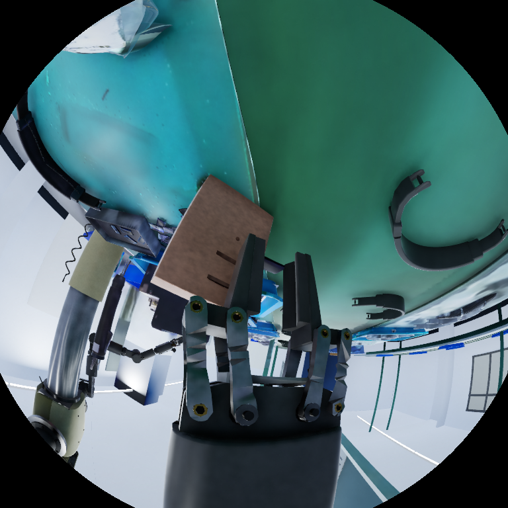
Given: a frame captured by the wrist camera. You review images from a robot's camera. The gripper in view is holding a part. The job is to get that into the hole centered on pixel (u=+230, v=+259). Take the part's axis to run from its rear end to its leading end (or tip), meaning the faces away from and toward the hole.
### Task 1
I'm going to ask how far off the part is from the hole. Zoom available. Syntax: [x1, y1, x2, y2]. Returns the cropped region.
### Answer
[190, 220, 290, 320]
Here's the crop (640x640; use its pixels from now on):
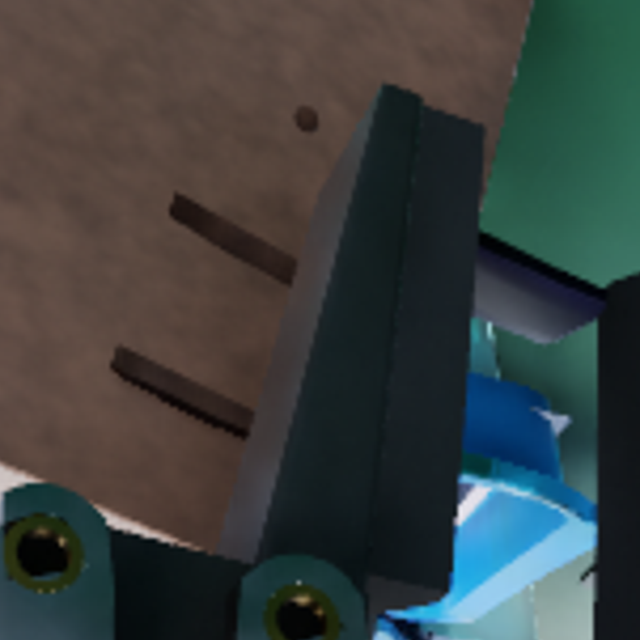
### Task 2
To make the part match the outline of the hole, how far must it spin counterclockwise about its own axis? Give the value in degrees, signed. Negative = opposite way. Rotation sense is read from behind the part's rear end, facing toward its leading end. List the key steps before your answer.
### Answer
Across its leading end, its midline runs from (368, 263) to (545, 342)
Matched to the hole, that would run from (369, 261) to (545, 344)
So it's rolled about 1° counterclockwise
Answer: -1
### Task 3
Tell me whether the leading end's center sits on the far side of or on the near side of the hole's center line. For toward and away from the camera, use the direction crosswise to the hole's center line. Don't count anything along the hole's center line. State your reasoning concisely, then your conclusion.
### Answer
Leading end at (460, 304), hole at (260, 254)
Gap along the axis ≈ 19.7 mm
Pushed straight in, it lands at (374, 333)
Its miss has a component of 76.0 px to the far side
Scale that way ≈ 5.89 px/mm
Offset = 76.0 / 5.89 = 12.9 mm
Answer: far side
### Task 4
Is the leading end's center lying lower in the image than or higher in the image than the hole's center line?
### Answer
lower
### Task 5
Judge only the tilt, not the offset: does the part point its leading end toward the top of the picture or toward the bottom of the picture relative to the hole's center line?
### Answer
down
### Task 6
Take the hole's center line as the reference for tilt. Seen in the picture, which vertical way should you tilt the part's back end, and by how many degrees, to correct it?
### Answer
Down, 8°
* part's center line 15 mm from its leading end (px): (524, 263)
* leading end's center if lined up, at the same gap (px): (337, 215)
